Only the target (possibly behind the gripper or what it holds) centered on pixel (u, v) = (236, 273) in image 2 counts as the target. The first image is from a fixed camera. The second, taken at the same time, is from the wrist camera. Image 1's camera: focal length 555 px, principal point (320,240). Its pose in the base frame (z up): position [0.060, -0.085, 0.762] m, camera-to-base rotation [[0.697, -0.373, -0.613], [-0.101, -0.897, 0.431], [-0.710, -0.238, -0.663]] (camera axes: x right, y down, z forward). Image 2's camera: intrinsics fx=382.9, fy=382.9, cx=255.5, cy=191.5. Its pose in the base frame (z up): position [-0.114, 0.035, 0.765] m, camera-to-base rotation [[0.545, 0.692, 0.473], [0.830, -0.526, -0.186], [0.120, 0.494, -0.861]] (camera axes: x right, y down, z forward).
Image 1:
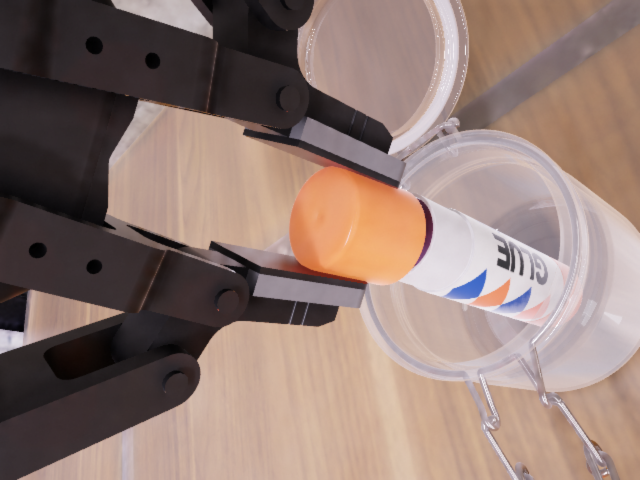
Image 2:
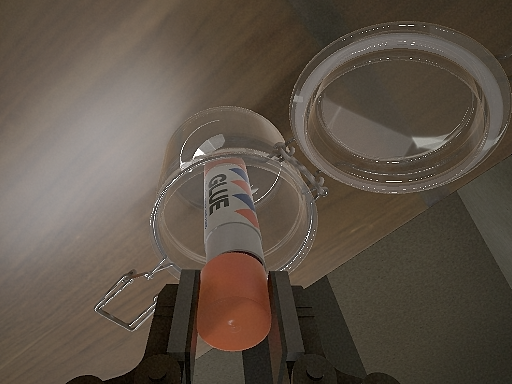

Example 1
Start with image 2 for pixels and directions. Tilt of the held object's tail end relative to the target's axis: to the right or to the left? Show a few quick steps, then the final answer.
Leading end at (233,279)
20 mm back along its center line: (233,315)
If it were straight, that would be at (237,317)
The difference has a component of 3.0 px to the left
At about 2.78 px/mm, that's 3.0 / 2.78 = 1.1 mm
Its tail end leans asin(1.1 / 20) = 3° that way, so its leading end points to the right
Answer: left
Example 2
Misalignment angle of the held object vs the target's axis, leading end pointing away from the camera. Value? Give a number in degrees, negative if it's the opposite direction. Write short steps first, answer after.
Leading end at (233,279)
20 mm back along its center line: (233,315)
If it were straight, that would be at (237,317)
The difference has a component of 2.5 px nearer to the camera
At about 1.95 px/mm, that's 2.5 / 1.95 = 1.3 mm
Its tail end leans asin(1.3 / 20) = 4° that way, so its leading end points further from the camera
Answer: 4
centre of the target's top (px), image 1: (398,234)
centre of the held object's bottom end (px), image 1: (387,236)
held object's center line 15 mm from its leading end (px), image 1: (347,225)
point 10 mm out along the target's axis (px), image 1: (375,225)
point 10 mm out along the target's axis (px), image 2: (238,290)
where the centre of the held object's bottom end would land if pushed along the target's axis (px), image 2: (232,273)
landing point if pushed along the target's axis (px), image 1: (396,239)
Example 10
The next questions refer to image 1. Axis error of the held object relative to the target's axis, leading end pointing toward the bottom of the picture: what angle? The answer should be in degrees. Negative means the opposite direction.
-4
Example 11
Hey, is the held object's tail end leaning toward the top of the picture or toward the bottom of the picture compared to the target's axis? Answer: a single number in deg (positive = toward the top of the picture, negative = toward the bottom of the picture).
-4
